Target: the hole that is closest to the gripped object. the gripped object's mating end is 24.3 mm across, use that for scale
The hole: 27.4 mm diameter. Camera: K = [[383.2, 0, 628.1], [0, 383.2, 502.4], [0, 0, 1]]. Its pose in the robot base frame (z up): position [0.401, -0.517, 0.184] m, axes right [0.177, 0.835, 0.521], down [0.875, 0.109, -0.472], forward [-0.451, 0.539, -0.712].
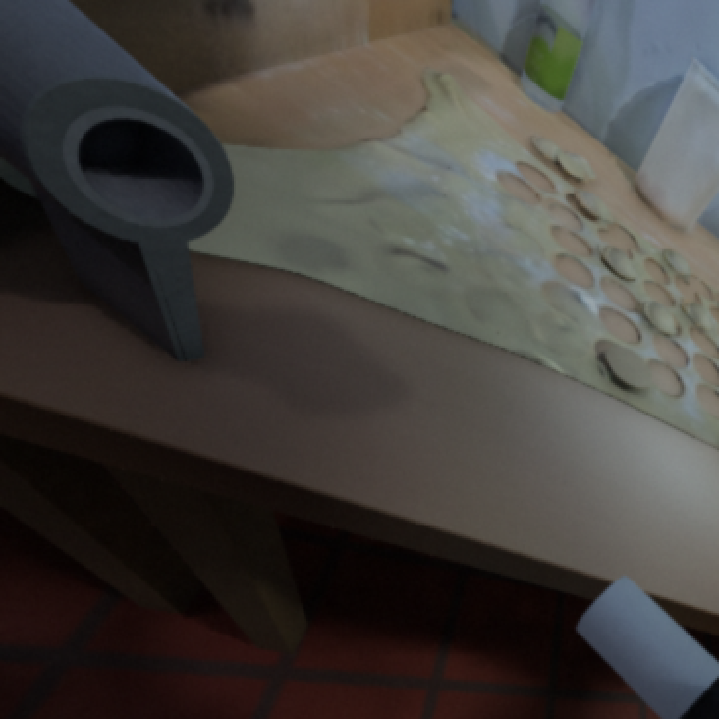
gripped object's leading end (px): [601, 602]
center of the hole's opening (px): [147, 173]
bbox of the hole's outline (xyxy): [78, 118, 203, 219]
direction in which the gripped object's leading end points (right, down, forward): [-0.73, -0.63, 0.27]
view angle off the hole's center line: 40°
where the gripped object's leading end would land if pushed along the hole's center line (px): [110, 184]
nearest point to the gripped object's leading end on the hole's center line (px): [618, 580]
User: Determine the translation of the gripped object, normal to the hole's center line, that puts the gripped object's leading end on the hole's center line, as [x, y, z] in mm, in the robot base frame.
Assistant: [-6.8, 6.0, 3.0]
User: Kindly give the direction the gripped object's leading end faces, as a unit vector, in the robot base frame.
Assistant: [-0.80, -0.53, -0.27]
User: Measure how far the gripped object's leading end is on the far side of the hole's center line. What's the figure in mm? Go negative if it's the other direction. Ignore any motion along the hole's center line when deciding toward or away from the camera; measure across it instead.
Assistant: -2
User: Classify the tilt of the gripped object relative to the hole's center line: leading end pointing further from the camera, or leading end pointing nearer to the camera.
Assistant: further
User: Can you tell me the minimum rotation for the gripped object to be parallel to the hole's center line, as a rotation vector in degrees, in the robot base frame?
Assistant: [-12, 11, 14]
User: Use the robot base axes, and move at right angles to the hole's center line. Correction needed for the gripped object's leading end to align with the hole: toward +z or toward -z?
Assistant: +z
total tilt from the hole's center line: 22°
